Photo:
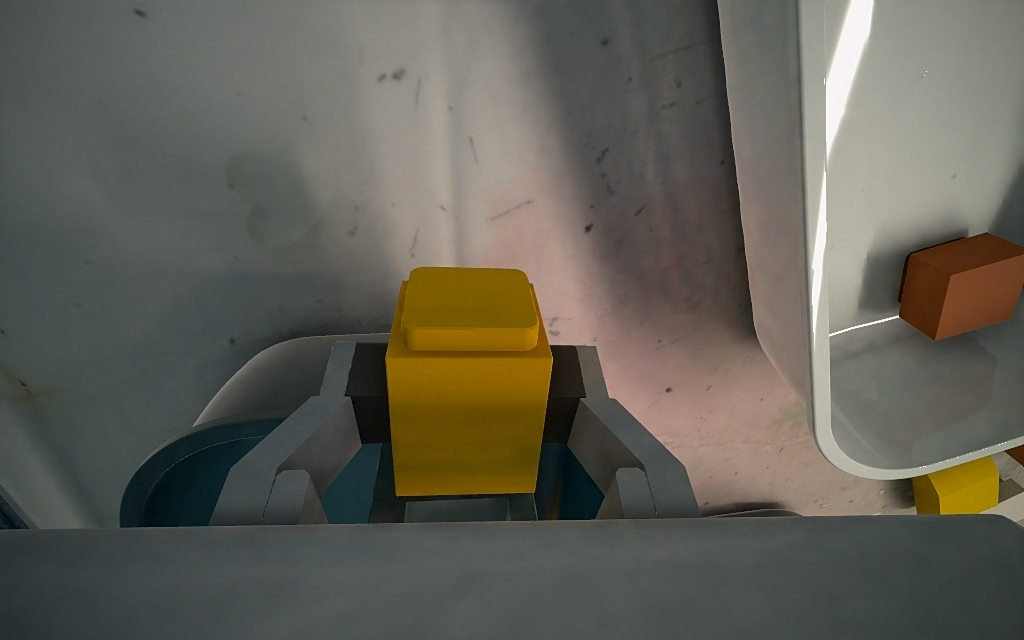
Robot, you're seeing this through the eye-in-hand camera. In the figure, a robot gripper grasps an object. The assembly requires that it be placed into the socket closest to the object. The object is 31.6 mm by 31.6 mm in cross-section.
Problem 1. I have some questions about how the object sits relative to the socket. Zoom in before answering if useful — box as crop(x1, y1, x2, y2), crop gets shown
crop(170, 200, 610, 640)
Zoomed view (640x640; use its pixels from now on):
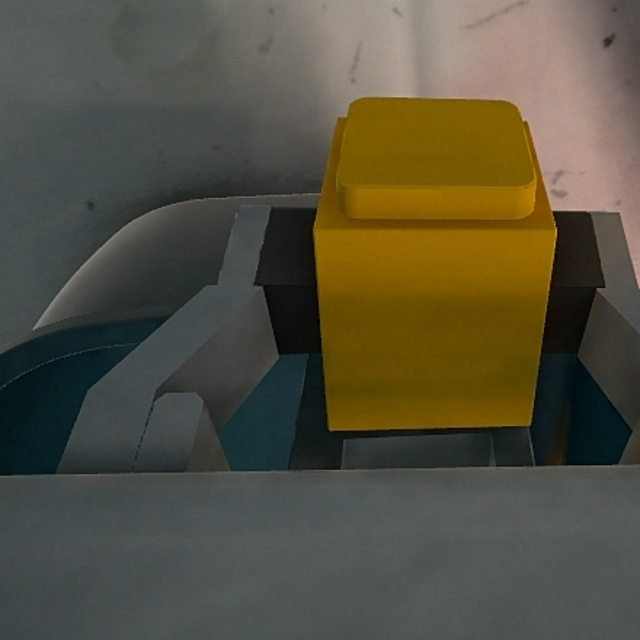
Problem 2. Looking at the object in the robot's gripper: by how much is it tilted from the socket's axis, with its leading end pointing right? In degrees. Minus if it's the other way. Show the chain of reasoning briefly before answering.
Leading end at (430, 354)
30 mm back along its center line: (434, 213)
If it were straight, that would be at (432, 212)
The difference has a component of 2.2 px right
At about 6.55 px/mm, that's 2.2 / 6.55 = 0.3 mm
Its rear end leans asin(0.3 / 30) = 1° that way, so its leading end points left
Answer: -1
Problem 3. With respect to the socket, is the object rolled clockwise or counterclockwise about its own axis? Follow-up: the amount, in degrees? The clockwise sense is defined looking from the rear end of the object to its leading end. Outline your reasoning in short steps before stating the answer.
Across its leading end, its midline runs from (338, 356) to (519, 353)
Matched to the socket, that would run from (337, 356) to (519, 352)
So it's rolled about 1° clockwise
Answer: 1° clockwise
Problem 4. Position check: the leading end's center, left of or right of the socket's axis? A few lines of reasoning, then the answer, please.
Leading end at (430, 354), socket at (419, 502)
Gap along the axis ≈ 41.1 mm
Pushed straight in, it lands at (428, 500)
Its miss has a component of 8.9 px right
Scale that way ≈ 4.94 px/mm
Offset = 8.9 / 4.94 = 1.8 mm
Answer: Right
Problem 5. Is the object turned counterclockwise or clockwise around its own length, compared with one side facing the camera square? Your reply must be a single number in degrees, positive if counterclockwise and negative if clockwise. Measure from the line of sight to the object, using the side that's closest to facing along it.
+2
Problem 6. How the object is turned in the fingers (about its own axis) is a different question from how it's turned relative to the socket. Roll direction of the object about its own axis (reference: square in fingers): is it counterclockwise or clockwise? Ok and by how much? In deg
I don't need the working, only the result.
1° counterclockwise
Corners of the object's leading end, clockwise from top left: (346, 295), (510, 294), (531, 426), (328, 431)
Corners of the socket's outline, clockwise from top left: (343, 439), (491, 432), (508, 576), (329, 588)
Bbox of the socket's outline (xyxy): [329, 432, 508, 588]
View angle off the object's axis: 45°
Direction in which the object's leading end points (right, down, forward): [-0.07, 0.85, 0.52]
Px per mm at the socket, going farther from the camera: 4.4
